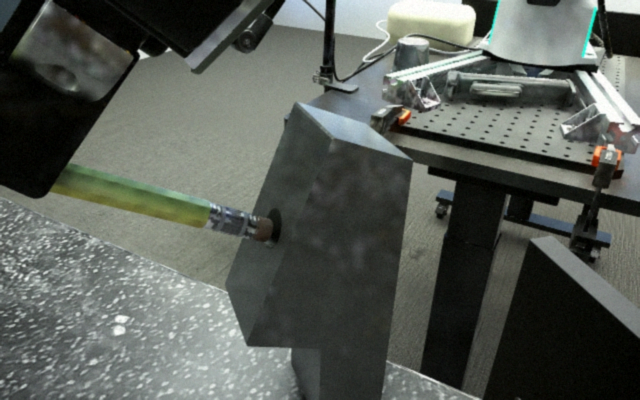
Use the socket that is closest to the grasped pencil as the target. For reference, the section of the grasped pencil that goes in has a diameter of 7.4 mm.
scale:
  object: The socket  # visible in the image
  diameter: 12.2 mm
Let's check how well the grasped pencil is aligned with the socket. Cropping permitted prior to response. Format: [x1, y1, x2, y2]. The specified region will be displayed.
[170, 130, 330, 290]
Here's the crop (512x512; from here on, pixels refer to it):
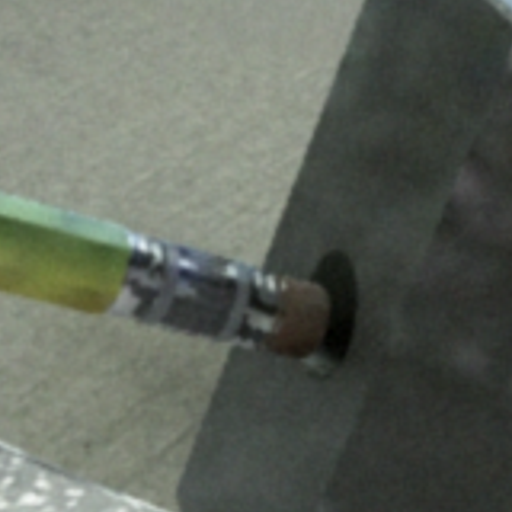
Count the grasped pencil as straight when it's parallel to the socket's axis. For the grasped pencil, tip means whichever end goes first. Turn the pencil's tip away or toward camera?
toward
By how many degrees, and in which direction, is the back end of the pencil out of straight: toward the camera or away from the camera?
3°, toward the camera
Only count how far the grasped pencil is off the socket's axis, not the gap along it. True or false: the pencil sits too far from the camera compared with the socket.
False
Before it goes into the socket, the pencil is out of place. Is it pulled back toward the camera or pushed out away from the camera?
Pulled back
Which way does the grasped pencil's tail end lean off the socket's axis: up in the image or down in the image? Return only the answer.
Up
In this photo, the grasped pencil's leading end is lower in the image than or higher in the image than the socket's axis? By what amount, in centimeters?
Lower, 0.1 cm
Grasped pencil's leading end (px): (312, 323)
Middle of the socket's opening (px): (326, 316)
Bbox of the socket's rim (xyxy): [297, 250, 357, 382]
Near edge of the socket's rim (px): (355, 320)
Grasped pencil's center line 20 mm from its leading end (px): (105, 269)
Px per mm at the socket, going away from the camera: 4.6
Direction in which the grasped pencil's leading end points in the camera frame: [0.81, 0.26, 0.53]
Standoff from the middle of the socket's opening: 0.2 cm
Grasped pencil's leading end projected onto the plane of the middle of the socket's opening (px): (331, 326)
